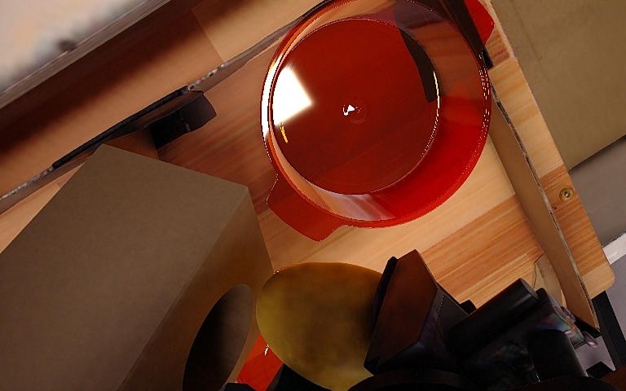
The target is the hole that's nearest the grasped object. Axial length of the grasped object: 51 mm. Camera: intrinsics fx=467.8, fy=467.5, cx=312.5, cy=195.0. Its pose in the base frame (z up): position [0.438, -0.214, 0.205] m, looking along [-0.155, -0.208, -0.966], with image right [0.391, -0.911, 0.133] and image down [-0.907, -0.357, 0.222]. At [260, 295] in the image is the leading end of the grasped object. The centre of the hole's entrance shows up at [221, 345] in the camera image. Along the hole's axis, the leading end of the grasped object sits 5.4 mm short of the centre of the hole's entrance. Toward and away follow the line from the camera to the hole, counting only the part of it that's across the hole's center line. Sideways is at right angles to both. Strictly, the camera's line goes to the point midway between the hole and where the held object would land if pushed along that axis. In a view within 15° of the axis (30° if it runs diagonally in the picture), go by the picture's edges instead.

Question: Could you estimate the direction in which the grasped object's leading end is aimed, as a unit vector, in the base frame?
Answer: [-0.15, 0.90, -0.40]
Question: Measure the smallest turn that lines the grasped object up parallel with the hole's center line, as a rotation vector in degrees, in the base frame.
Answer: [-5, 0, 1]
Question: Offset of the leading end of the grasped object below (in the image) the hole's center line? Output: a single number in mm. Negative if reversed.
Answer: -16
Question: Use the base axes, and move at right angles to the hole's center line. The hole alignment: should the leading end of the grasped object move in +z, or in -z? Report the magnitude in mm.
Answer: 6 mm +z
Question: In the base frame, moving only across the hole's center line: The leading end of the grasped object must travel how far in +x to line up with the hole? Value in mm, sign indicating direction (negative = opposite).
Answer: -15
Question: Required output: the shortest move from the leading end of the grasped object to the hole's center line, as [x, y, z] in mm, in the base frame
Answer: [-14.9, 0.5, 6.1]
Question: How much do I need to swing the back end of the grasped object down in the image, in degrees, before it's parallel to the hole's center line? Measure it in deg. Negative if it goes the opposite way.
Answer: 1
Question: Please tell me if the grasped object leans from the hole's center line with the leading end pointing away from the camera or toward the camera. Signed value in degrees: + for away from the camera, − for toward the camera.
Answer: -5
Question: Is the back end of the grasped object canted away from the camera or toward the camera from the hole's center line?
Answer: Away
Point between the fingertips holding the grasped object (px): [372, 331]
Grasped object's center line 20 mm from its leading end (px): [327, 319]
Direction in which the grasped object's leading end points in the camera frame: [-0.94, -0.27, 0.22]
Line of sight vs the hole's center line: 68°
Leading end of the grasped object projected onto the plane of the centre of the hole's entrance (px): [243, 289]
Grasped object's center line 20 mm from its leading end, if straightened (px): [325, 320]
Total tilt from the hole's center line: 5°
